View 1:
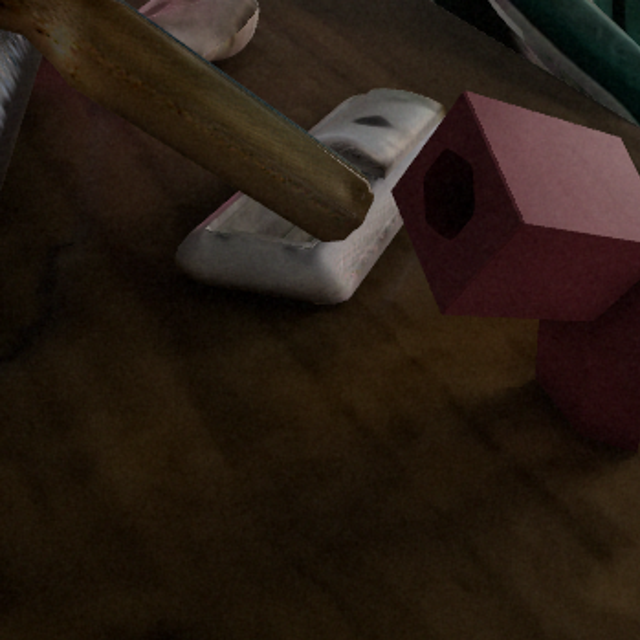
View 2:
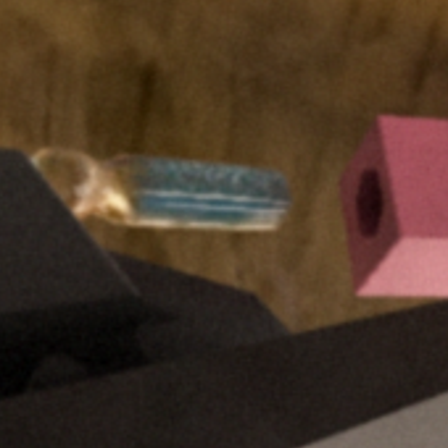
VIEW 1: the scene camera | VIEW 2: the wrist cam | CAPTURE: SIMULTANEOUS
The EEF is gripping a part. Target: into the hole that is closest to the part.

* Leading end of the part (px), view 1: (357, 216)
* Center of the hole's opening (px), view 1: (448, 194)
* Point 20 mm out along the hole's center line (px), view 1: (340, 175)
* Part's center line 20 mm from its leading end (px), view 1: (234, 134)
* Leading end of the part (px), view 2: (278, 199)
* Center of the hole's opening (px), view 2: (369, 203)
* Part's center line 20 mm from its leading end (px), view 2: (202, 194)
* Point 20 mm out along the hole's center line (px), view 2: (275, 199)
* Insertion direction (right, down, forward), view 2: [0.97, 0.09, 0.23]
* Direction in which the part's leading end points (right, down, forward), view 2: [0.74, 0.18, 0.64]
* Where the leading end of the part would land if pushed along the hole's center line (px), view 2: (358, 203)
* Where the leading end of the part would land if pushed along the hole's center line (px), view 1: (450, 229)

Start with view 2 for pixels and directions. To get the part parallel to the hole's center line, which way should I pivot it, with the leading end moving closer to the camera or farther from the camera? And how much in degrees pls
28° closer

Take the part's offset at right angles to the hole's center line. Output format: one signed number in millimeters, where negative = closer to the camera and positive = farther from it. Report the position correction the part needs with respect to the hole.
-6.1

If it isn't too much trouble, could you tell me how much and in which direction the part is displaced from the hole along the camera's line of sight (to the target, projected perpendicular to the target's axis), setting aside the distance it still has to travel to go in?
6.1 mm away from the camera

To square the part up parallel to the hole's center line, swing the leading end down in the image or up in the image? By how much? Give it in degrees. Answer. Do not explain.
1° up
